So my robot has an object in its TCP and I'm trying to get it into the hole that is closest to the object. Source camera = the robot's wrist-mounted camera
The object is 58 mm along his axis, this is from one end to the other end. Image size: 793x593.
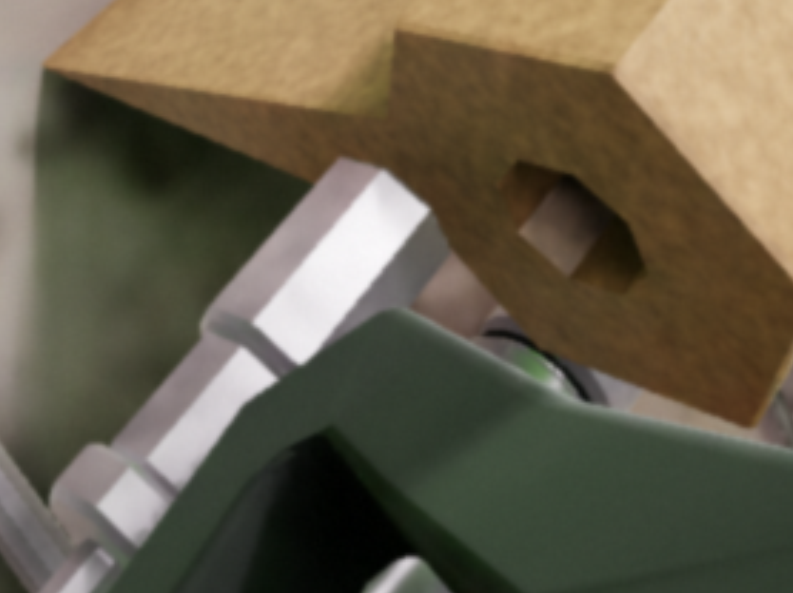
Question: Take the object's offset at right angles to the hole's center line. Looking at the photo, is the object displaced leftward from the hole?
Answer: Yes

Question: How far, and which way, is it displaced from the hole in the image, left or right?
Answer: 11.5 mm left

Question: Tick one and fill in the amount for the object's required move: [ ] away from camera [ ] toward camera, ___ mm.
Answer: Toward camera, 7.3 mm

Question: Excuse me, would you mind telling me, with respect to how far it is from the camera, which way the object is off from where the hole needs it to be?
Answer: Too far from the camera
